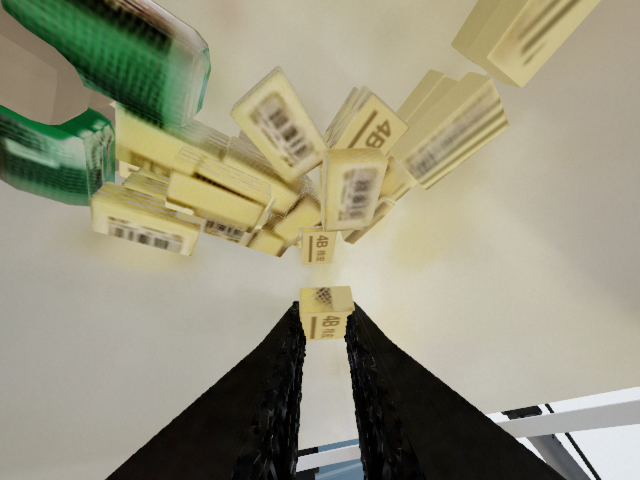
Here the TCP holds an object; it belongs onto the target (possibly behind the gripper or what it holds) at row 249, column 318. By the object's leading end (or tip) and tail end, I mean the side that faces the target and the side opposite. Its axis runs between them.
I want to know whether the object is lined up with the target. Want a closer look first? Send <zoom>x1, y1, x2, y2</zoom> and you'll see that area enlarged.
<zoom>230, 180, 400, 350</zoom>
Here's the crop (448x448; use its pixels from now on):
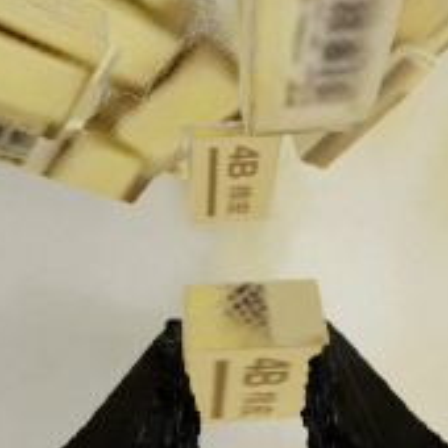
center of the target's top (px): (233, 183)
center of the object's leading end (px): (243, 326)
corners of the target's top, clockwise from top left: (188, 136), (284, 131), (270, 221), (188, 227)
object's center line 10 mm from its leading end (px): (249, 383)
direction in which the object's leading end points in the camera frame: [-0.08, -0.73, 0.68]
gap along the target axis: 29.6 mm
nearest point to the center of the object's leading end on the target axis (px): (255, 313)
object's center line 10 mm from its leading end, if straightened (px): (252, 383)
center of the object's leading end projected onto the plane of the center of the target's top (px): (223, 196)
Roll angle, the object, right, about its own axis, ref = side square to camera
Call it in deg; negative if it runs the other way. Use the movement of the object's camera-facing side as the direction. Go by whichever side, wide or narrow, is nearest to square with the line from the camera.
6
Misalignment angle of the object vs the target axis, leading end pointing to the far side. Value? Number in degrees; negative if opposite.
0
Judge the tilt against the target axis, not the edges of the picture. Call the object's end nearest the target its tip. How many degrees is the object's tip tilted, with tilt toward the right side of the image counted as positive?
3°
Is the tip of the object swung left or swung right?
It's swung right.
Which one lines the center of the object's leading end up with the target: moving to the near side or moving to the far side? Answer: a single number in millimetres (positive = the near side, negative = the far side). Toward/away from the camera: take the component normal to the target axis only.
4.0
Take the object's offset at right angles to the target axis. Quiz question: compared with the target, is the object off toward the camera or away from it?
Away from it
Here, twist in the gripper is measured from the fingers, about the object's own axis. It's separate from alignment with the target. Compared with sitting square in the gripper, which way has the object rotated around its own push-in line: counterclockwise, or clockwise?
It has rotated clockwise, by 5 degrees.
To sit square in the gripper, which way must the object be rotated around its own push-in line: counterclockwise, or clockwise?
It must be rotated counterclockwise, by 5 degrees.
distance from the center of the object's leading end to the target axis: 4.6 mm
